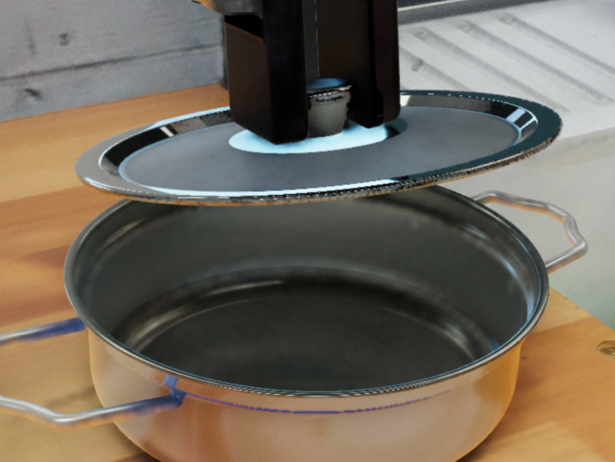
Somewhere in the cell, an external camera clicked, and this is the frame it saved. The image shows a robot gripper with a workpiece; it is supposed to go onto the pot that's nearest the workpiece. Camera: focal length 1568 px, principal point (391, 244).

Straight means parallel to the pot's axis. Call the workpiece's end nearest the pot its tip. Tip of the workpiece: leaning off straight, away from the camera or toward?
Toward

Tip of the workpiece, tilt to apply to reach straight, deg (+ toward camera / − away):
-12°

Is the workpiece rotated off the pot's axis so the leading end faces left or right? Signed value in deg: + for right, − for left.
+7

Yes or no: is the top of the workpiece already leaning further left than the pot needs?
yes

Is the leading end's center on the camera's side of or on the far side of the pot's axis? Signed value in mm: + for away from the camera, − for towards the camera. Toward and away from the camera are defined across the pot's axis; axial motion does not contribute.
+5.7

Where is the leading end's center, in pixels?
(320, 150)

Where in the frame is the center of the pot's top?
(308, 263)

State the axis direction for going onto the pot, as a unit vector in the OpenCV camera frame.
[-0.05, 0.89, 0.46]

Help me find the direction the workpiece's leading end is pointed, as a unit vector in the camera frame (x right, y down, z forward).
[0.08, 0.96, 0.27]

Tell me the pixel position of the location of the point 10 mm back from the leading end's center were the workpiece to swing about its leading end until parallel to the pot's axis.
(321, 105)
